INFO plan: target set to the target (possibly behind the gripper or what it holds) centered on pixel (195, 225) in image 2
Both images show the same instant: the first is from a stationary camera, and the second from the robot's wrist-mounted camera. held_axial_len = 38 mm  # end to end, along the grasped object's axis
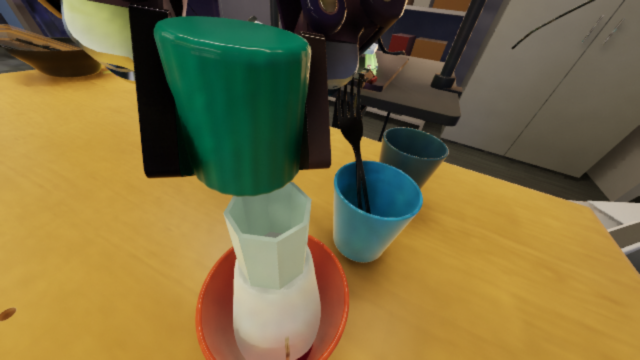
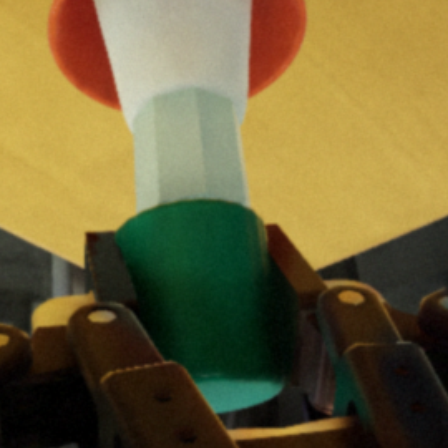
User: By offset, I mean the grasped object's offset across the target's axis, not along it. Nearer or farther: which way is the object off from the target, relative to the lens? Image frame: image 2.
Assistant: Nearer
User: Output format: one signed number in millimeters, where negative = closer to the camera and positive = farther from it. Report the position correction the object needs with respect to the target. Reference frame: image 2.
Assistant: 13.3
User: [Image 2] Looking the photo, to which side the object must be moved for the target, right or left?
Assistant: Right
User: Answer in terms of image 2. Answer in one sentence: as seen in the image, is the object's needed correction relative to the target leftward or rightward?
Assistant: Its needed correction is rightward.
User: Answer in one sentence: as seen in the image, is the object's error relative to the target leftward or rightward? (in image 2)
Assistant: Its error is leftward.
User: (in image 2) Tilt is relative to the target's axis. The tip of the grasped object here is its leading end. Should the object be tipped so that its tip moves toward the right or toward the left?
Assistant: Its tip should move toward the right.
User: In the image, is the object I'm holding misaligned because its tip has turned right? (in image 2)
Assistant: No
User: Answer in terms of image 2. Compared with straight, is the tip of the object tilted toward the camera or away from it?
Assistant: The tip is tilted 3° toward the camera.
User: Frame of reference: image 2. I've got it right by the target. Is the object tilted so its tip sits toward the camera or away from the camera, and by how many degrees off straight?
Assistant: Tip toward the camera, 3°
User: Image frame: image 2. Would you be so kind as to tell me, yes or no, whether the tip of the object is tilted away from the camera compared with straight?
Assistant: No
